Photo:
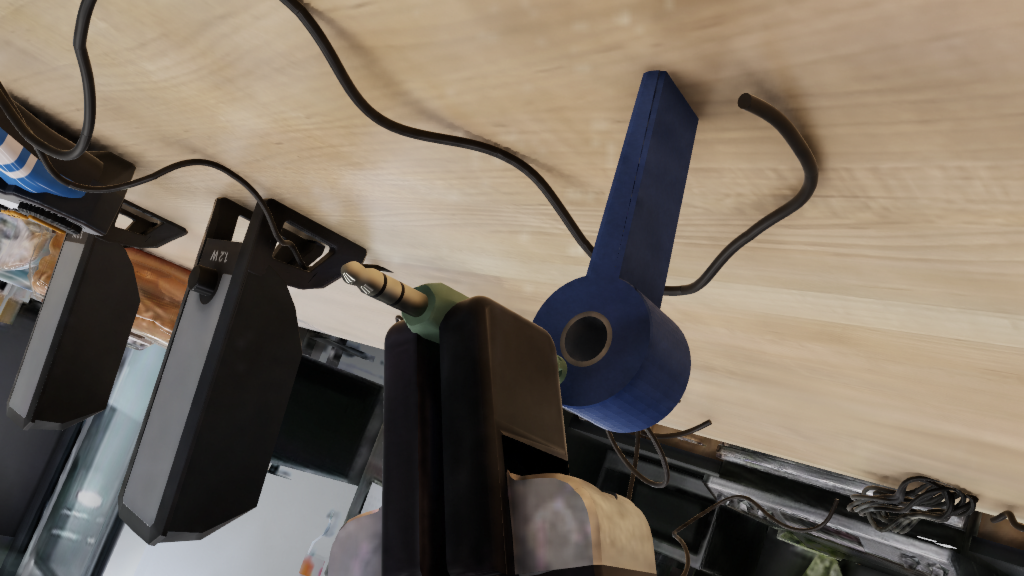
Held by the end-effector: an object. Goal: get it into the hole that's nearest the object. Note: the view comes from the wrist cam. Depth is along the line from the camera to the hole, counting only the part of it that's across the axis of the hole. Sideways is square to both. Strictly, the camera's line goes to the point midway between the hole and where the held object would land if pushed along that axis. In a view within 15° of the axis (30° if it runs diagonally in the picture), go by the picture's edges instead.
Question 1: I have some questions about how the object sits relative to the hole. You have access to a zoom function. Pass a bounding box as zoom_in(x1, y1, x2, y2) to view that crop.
zoom_in(450, 250, 680, 480)
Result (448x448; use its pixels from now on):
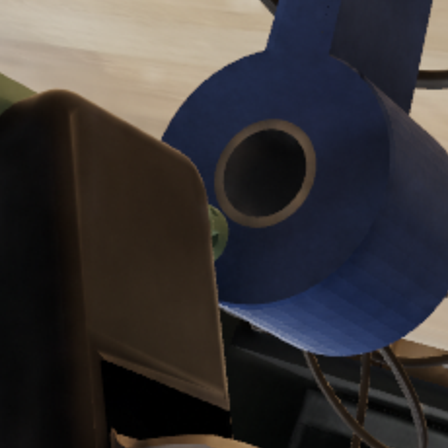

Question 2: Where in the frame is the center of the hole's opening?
(264, 172)

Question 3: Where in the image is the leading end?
(201, 236)

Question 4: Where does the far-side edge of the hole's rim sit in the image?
(231, 152)

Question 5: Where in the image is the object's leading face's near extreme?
(223, 251)

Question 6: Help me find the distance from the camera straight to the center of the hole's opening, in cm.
14.6 cm

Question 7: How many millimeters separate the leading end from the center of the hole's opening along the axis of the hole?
3.2 mm

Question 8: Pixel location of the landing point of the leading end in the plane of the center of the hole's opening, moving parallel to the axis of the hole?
(218, 246)

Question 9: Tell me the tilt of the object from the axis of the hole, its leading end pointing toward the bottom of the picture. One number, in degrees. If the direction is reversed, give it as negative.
-3
